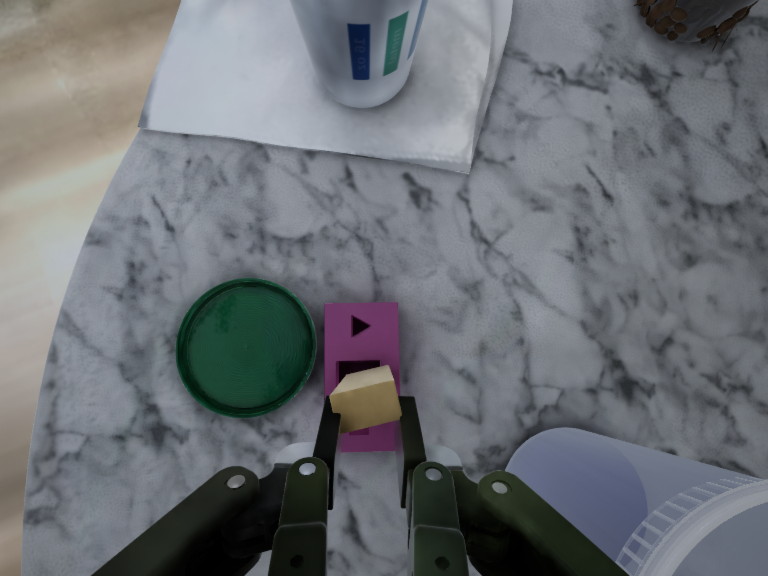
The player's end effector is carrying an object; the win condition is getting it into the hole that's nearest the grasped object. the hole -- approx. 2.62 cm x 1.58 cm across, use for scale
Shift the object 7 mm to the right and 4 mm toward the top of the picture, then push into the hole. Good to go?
No. That move goes the wrong way. Turn the object 12 deg clockwise, as seen from its tail end. Shift the object 7 mm to the left and 4 mm toward the top of the picture. Then push it straight in.
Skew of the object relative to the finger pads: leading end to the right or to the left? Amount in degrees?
right, 2 deg
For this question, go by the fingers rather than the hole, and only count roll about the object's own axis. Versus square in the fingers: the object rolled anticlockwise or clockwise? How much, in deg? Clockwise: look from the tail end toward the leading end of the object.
anticlockwise, 15 deg
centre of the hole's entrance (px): (358, 374)
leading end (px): (370, 382)
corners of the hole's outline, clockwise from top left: (335, 361), (380, 360), (381, 387), (335, 389)
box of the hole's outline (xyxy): [335, 360, 381, 389]
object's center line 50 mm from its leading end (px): (367, 396)
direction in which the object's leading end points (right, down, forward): [-0.02, 0.13, 0.99]
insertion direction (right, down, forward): [-0.03, 0.13, 0.99]
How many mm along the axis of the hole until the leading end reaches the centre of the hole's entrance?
Hard to tell when looking along the axis: about 0 to 17 mm. A look from the side would settle it.
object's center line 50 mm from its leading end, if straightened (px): (369, 395)
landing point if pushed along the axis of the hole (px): (370, 381)
